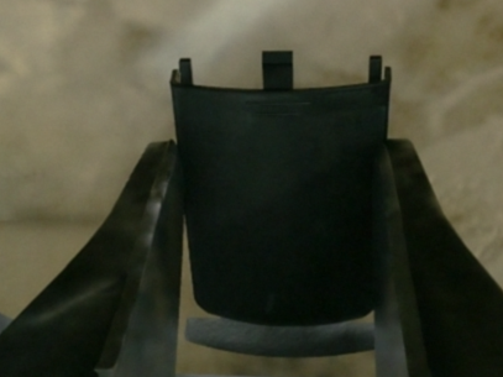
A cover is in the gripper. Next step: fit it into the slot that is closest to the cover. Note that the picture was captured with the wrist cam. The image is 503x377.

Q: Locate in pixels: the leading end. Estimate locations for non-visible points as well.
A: [285, 316]
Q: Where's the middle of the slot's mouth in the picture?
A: [283, 338]
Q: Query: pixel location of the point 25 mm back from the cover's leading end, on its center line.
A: [282, 223]
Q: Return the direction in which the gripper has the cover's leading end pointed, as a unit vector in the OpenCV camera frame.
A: [0.09, 0.77, 0.63]
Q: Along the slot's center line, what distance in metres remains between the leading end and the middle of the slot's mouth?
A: 0.005 m
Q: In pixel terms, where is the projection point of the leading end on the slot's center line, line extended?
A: [283, 321]
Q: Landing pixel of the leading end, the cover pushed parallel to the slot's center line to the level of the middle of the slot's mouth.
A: [285, 333]
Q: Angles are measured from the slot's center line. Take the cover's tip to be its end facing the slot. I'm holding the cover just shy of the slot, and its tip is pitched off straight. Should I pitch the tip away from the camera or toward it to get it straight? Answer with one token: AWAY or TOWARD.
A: TOWARD
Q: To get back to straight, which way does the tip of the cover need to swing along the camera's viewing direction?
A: Toward the camera
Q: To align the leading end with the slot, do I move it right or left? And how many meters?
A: 0.000 m
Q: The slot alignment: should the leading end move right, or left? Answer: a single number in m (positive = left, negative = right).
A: 0.000
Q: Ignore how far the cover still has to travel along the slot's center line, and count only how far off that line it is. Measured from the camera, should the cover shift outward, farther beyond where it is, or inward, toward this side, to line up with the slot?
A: Inward
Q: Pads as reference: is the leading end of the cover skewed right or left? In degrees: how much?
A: 0 degrees
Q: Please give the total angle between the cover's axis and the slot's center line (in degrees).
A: 7
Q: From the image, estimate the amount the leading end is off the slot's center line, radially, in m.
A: 0.002
